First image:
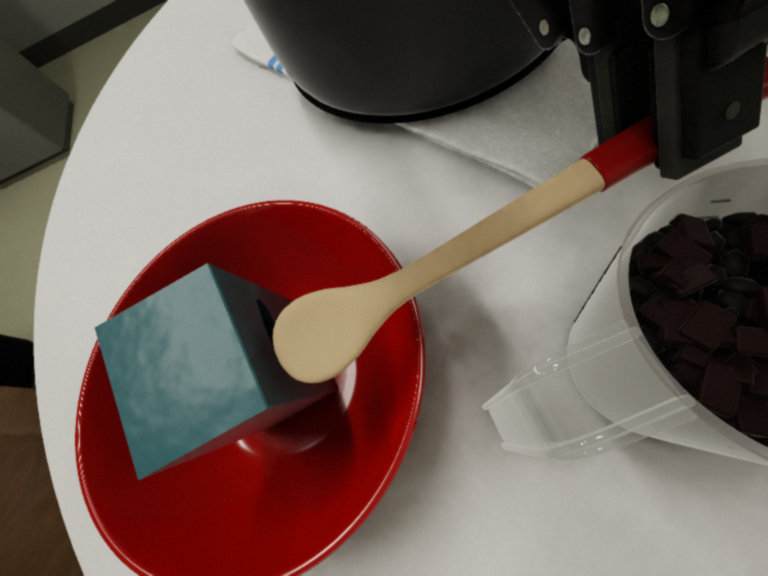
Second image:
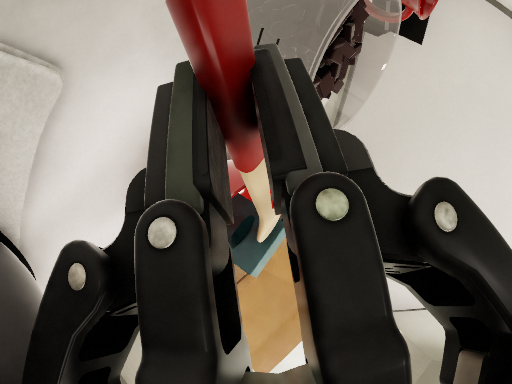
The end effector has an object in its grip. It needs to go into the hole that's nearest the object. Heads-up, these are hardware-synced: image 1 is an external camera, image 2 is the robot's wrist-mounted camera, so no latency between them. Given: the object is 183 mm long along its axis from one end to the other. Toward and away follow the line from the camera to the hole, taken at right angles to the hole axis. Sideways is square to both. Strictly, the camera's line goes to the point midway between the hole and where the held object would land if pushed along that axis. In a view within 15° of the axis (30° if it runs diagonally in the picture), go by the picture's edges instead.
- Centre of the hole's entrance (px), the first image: (274, 335)
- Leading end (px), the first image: (279, 357)
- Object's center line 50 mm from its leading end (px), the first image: (407, 282)
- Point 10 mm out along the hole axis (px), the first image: (296, 323)
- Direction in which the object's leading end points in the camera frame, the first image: [-0.86, 0.51, 0.03]
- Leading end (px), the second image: (270, 229)
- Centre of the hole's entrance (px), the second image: (242, 231)
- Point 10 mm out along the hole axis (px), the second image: (239, 229)
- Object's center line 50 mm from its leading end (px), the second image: (265, 212)
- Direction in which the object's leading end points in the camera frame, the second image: [0.11, 0.37, 0.92]
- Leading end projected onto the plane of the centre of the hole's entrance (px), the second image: (270, 231)
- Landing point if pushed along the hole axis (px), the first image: (262, 367)
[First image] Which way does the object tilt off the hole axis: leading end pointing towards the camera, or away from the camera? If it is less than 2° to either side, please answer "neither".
neither
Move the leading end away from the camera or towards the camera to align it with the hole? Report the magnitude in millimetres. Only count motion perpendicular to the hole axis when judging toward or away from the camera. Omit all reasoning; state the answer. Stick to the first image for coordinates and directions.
Away, 23.3 mm
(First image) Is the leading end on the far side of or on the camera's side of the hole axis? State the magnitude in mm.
Camera's side, 23.3 mm
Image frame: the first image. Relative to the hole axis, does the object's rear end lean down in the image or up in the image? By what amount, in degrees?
Up, 1.1°
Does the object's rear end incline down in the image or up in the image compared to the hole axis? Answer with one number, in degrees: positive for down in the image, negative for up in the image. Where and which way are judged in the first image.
-1.1
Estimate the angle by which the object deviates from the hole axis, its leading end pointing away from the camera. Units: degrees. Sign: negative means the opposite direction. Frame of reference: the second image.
1.1
